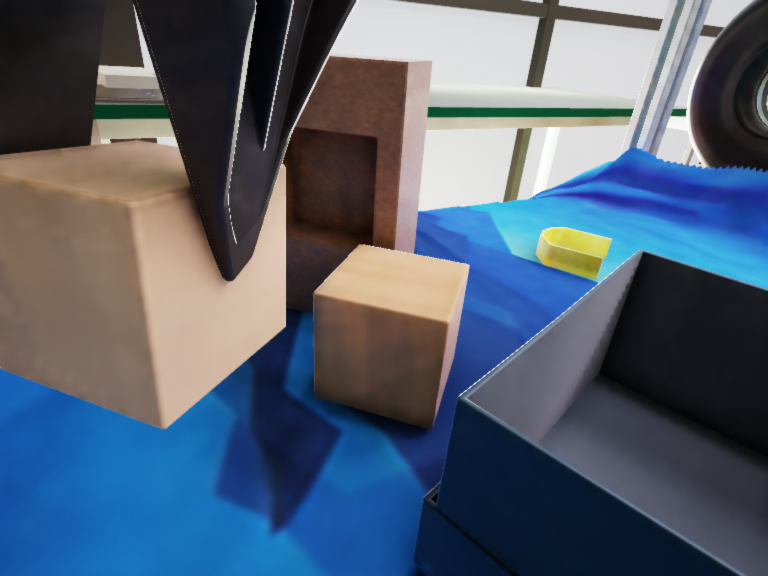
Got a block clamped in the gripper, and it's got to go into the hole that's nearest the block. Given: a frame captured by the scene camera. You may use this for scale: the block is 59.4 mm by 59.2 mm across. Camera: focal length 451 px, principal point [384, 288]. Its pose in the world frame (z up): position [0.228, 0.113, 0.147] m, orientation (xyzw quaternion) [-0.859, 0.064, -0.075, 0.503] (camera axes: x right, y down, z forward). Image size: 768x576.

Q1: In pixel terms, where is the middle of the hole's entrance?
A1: [320, 190]

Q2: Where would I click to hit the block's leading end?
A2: [214, 236]

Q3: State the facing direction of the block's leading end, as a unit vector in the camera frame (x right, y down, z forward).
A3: [0.33, -0.37, 0.87]

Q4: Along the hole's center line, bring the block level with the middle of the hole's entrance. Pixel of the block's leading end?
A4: [329, 175]

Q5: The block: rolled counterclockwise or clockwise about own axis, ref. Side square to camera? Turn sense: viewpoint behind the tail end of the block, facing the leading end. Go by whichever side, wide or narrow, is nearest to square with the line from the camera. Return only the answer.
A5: clockwise

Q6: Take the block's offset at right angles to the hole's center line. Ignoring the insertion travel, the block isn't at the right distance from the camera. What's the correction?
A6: Move it farther from the camera.

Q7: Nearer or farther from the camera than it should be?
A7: nearer

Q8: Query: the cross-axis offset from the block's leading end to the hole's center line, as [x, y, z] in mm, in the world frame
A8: [-4.4, 2.6, -8.7]

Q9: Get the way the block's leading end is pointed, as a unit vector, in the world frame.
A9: [0.51, 0.86, -0.07]

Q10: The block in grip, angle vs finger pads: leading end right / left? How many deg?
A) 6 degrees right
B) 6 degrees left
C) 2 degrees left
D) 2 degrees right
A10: D

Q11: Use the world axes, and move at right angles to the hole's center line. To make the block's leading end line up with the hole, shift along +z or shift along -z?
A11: -z

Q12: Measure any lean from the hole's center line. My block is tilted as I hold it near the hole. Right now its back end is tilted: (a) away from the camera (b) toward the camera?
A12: b

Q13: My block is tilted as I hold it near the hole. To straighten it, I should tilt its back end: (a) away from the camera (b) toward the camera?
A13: a

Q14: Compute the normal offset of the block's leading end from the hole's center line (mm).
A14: 10.1 mm
